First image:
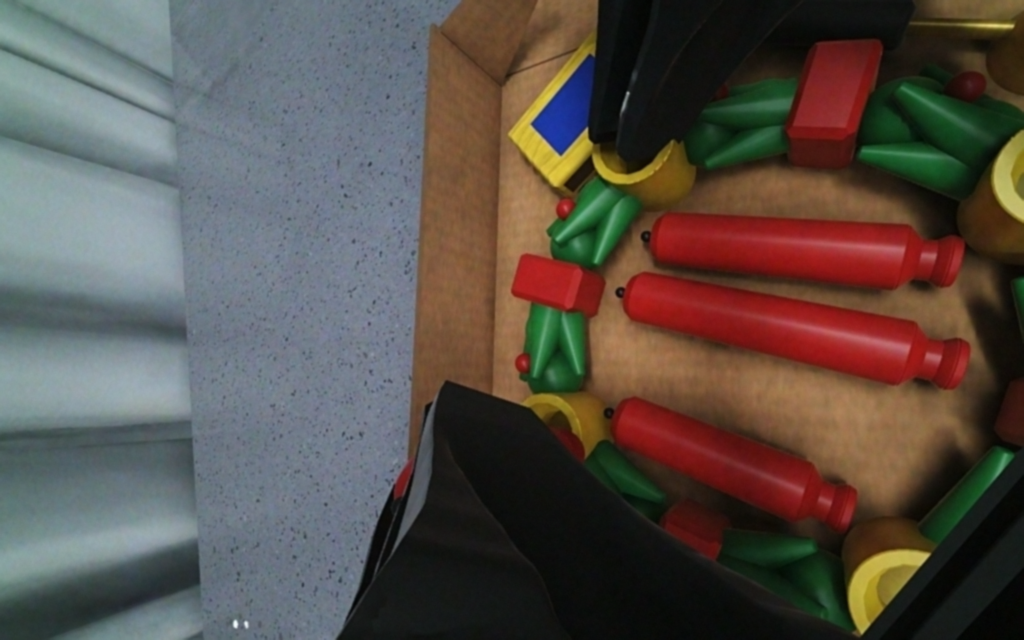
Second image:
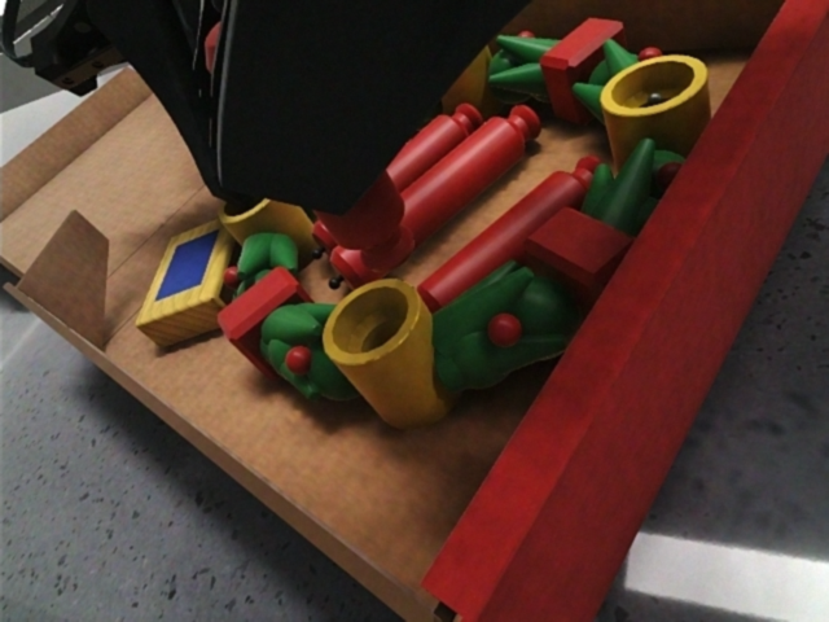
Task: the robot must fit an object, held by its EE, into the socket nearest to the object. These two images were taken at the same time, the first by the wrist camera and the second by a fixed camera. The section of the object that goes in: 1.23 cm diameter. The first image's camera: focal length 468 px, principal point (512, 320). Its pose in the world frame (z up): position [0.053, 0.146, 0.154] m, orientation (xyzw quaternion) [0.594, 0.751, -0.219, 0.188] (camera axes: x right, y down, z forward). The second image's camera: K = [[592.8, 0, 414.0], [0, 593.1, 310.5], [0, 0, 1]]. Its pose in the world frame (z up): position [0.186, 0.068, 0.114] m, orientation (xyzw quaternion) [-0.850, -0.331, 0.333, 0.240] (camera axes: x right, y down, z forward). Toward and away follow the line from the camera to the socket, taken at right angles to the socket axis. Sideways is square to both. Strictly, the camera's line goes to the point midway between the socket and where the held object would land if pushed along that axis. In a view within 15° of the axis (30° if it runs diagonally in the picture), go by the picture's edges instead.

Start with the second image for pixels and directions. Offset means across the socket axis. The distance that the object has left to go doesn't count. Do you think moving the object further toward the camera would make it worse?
No
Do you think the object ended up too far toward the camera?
No
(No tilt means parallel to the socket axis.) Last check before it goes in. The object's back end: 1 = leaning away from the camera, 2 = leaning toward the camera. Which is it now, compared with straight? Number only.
2
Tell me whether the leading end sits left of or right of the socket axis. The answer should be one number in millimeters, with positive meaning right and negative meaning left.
11.8
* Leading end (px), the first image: (566, 451)
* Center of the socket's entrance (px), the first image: (543, 434)
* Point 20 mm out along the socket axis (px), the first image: (506, 442)
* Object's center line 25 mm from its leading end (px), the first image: (511, 470)
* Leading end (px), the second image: (390, 252)
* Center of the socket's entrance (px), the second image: (369, 319)
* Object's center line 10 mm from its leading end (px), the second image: (369, 220)
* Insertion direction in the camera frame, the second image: [0.41, 0.63, 0.66]
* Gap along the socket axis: 9.2 mm
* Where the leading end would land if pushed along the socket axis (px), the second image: (408, 281)
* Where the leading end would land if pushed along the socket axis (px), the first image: (581, 447)
